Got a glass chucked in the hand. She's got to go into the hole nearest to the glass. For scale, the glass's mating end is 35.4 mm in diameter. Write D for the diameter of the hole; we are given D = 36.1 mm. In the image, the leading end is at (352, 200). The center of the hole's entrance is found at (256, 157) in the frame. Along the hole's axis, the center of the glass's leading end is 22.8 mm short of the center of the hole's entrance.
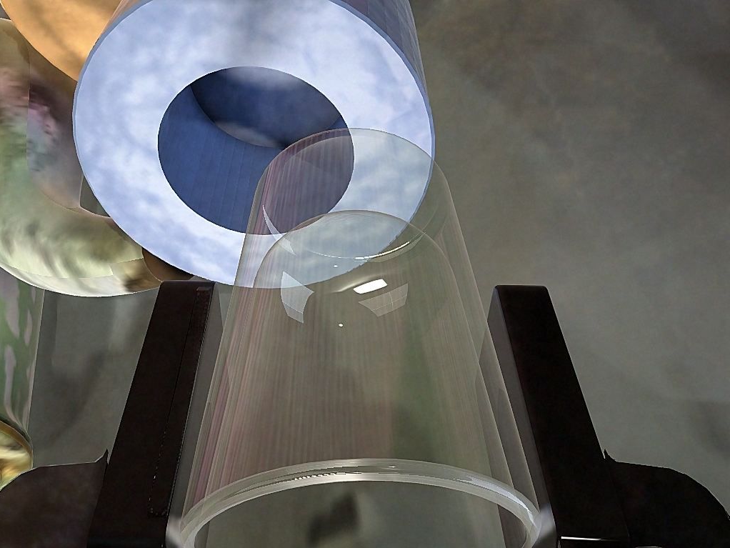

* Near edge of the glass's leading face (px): (364, 121)
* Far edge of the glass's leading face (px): (342, 264)
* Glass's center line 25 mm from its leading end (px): (355, 325)
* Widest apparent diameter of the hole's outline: 198 px
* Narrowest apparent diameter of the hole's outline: 166 px
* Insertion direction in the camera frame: [-0.02, -0.65, 0.76]
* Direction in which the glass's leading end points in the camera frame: [-0.03, -0.74, 0.67]
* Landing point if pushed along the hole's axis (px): (351, 127)
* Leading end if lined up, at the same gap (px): (244, 233)

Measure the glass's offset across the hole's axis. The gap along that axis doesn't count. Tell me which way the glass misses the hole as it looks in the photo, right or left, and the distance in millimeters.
Right, 16.7 millimeters

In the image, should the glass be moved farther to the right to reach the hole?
No

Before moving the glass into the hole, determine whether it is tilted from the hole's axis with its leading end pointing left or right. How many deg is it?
1° left

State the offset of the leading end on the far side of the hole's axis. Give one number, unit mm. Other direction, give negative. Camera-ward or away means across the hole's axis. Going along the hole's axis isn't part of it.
-8.3

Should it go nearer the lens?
No

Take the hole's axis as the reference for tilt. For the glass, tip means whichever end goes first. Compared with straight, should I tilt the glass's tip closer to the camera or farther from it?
Farther from the camera.

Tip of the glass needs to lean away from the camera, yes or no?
Yes
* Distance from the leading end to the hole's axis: 18.7 mm
